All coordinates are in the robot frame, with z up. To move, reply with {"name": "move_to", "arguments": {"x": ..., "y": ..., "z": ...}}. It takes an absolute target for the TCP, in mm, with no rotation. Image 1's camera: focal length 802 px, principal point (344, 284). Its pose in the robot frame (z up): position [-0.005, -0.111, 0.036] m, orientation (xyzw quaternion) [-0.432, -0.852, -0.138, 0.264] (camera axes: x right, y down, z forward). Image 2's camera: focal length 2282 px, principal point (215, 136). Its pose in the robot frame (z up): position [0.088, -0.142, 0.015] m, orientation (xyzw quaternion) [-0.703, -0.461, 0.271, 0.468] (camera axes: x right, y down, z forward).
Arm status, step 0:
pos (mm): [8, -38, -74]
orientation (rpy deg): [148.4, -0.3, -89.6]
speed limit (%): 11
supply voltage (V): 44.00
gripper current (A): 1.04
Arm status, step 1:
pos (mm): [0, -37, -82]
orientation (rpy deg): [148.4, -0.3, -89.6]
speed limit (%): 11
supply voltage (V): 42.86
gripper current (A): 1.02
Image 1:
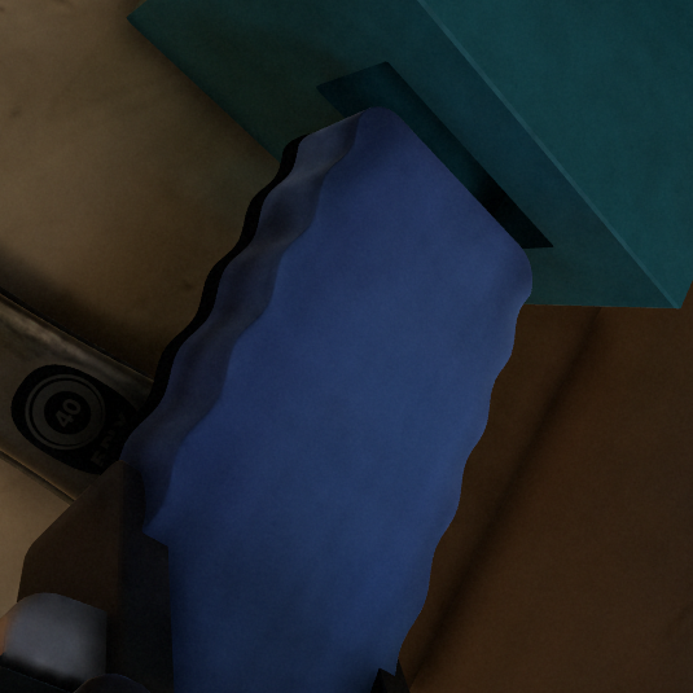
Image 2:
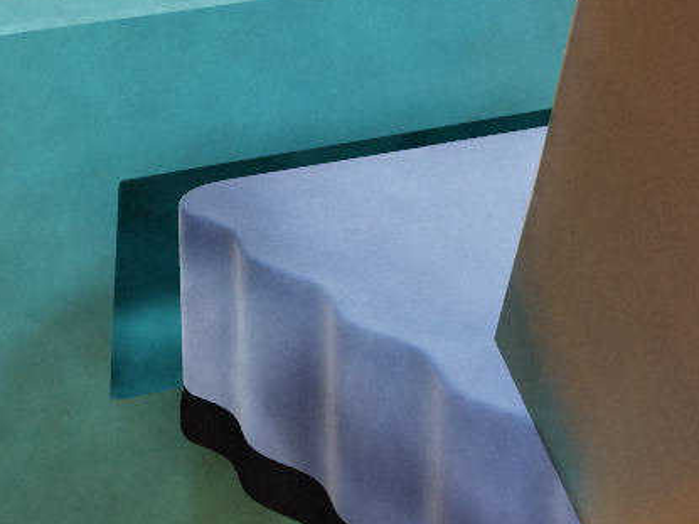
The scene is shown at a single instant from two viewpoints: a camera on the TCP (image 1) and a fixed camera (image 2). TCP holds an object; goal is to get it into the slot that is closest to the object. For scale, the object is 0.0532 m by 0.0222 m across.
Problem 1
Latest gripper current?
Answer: 1.02 A

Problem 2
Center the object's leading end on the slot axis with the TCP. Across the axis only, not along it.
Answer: {"name": "move_to", "arguments": {"x": 0, "y": -35, "z": -85}}

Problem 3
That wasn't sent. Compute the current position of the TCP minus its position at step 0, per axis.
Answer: [-8, 1, -8]

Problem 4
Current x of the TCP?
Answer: 0
